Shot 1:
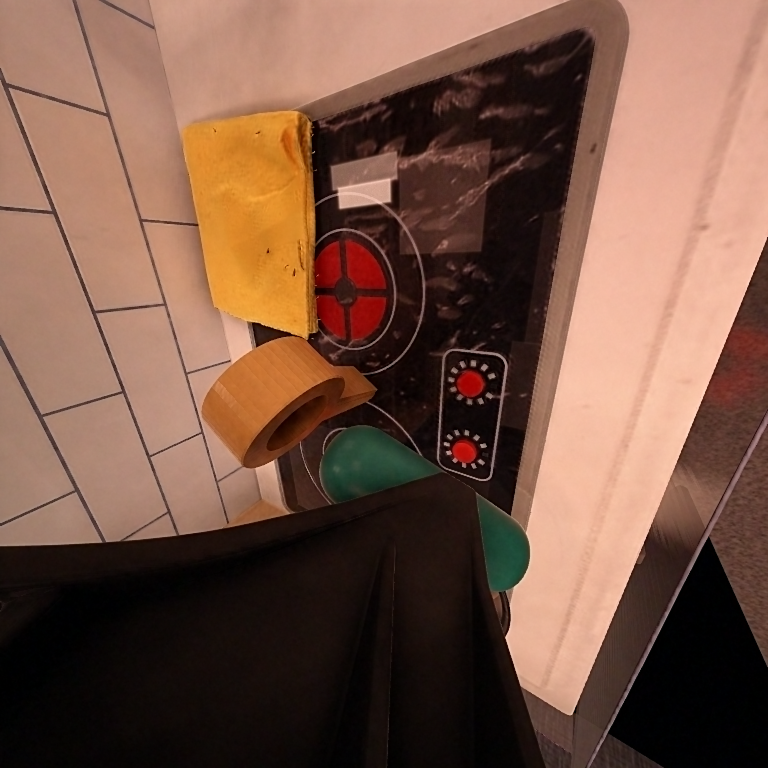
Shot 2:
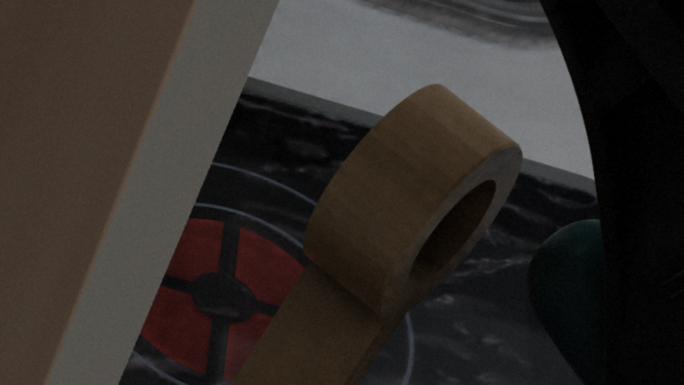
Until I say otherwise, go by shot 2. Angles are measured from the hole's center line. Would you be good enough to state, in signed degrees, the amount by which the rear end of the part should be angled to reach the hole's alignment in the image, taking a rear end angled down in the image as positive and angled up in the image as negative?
-13.4°

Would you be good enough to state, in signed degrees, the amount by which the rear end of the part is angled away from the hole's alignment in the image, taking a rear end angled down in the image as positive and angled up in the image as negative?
+13.4°

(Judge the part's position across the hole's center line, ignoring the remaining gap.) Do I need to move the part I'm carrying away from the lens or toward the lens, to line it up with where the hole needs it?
I need to move it toward the lens.

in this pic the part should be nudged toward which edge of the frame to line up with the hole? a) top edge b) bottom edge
b

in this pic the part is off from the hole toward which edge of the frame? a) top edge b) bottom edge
a

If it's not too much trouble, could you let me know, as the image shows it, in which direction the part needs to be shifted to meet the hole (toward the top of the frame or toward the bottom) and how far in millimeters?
Toward the bottom of the frame, 12 mm

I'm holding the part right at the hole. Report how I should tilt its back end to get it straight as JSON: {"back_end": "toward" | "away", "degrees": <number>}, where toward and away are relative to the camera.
{"back_end": "toward", "degrees": 11.4}

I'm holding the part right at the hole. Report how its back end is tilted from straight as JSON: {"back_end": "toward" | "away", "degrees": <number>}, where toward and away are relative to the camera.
{"back_end": "away", "degrees": 11.4}

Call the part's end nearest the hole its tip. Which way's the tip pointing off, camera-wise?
Toward the camera.
